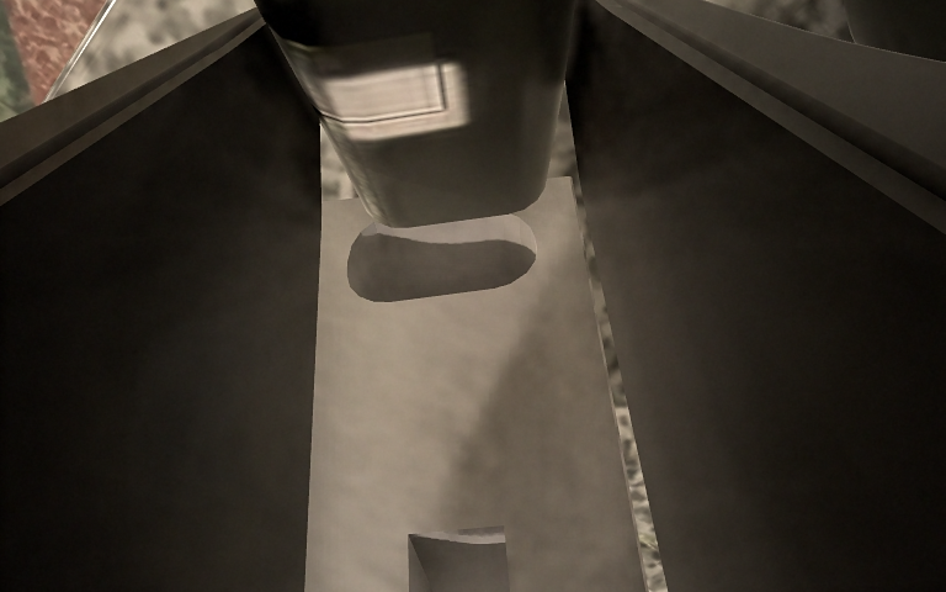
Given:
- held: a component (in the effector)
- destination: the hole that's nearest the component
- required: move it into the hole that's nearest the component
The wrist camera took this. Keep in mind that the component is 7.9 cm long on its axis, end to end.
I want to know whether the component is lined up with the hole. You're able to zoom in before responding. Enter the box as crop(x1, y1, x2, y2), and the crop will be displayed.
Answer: crop(290, 0, 830, 540)
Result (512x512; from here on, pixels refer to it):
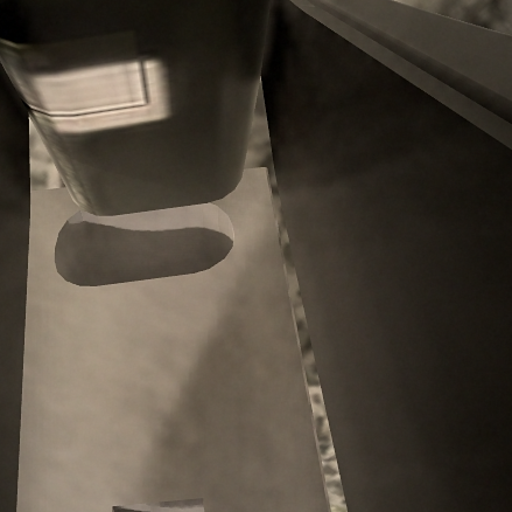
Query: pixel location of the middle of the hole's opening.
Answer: [143, 239]
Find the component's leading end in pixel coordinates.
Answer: [156, 170]
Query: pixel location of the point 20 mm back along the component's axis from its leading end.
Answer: [145, 106]
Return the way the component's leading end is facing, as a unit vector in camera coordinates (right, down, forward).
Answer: [0.04, 0.22, 0.97]
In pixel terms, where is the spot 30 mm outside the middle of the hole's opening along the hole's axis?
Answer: [116, 85]
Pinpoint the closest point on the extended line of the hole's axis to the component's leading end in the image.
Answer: [132, 176]
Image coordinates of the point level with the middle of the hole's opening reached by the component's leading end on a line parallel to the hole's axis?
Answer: [164, 234]
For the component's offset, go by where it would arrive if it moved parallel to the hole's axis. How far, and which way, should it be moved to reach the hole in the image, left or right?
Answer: 3.3 mm left
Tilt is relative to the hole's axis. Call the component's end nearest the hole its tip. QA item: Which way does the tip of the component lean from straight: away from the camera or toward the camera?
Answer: The tip leans 23° away from the camera.
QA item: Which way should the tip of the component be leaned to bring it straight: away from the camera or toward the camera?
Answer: The tip should be leaned 23° toward the camera.
